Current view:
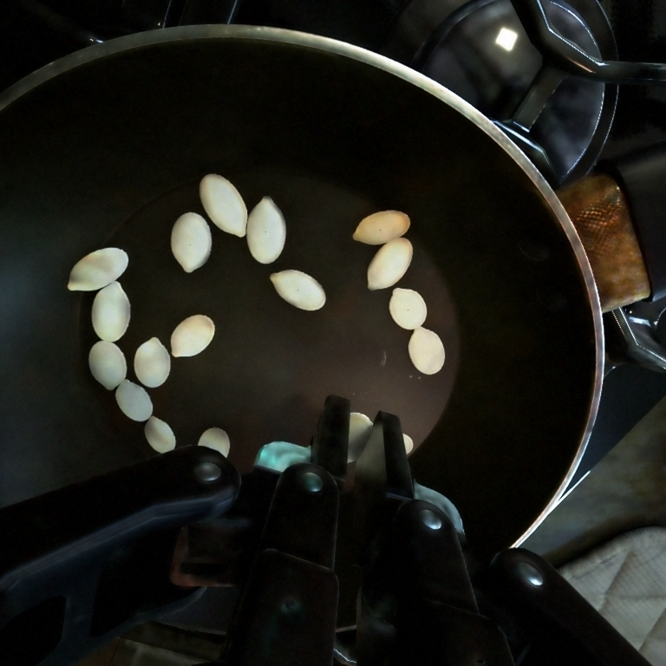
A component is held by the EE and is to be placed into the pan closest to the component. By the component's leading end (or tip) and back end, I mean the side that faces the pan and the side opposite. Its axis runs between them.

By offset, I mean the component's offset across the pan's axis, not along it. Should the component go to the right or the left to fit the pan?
It should go to the left.
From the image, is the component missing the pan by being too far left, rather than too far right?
No
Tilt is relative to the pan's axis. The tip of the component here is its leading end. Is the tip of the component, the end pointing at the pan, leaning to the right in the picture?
Yes
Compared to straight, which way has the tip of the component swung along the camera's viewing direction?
Toward the camera
